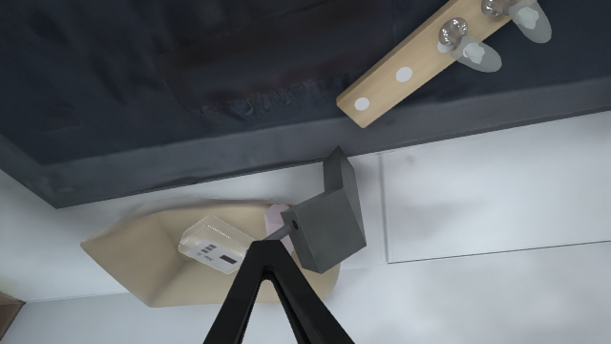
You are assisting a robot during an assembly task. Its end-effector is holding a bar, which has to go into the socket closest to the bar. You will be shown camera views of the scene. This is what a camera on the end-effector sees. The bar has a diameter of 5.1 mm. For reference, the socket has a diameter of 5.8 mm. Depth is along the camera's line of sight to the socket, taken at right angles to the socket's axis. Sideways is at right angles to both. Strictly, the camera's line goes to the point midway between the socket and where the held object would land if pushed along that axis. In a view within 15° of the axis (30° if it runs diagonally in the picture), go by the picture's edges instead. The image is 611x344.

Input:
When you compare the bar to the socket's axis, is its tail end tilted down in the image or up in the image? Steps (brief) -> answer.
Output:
Leading end at [289, 227]
10 mm back along its center line: [274, 237]
If it were straight, that would be at [273, 236]
The difference has a component of 2.2 px down in the image
At about 1.94 px/mm, that's 2.2 / 1.94 = 1.1 mm
Its tail end leans asin(1.1 / 10) = 6° that way, so its leading end points up in the image
Answer: down
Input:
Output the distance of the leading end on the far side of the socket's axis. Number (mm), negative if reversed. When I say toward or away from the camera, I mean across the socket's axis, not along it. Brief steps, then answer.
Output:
Leading end at [289, 227], socket at [295, 224]
Gap along the axis ≈ 2.1 mm
Pushed straight in, it lands at [292, 226]
Its miss has a component of 2.9 px away from the camera
Scale that way ≈ 0.66 px/mm
Offset = 2.9 / 0.66 = 4.4 mm
Answer: 4.4
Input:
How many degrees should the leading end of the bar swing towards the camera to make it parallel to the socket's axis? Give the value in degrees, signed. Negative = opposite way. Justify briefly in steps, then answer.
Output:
If it were straight, the bar would be seen about 70° from end-on
It's seen about 64° from end-on
Its tail end leans 70 - 64 = 6° towards the camera, so its leading end points away from the camera
Answer: 6
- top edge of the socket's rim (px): [292, 219]
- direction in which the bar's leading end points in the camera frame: [0.72, -0.39, 0.57]
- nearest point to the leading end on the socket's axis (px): [291, 226]
